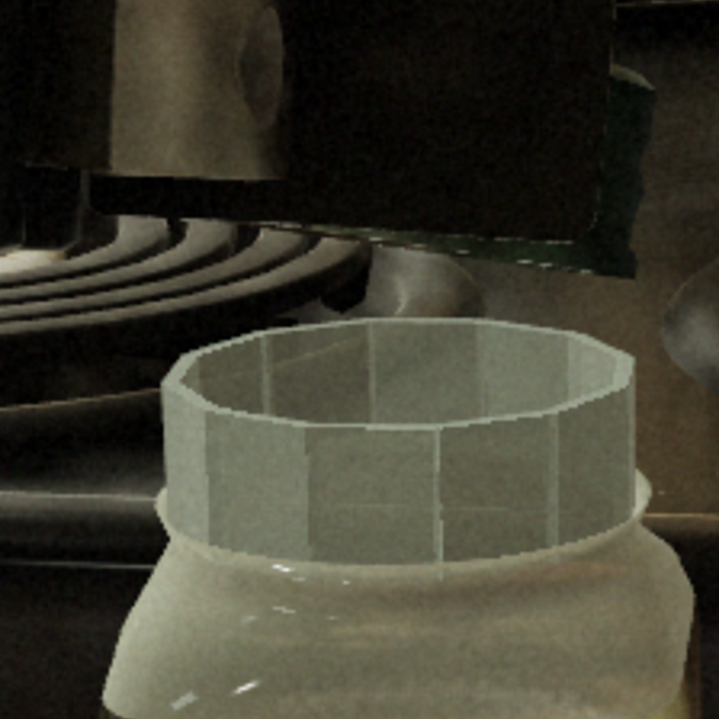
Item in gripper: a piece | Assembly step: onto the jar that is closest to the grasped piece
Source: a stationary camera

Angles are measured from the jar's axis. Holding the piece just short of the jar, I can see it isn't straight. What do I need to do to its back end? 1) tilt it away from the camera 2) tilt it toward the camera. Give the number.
2
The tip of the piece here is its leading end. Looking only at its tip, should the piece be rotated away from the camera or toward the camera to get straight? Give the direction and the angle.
Away from the camera, 12°
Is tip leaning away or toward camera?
toward
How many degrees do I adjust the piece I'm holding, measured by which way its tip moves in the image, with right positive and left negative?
10°
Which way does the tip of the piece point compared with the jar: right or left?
Left
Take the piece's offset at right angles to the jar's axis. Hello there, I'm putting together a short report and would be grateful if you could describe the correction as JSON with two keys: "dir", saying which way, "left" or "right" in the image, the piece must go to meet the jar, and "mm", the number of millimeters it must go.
{"dir": "right", "mm": 3.0}
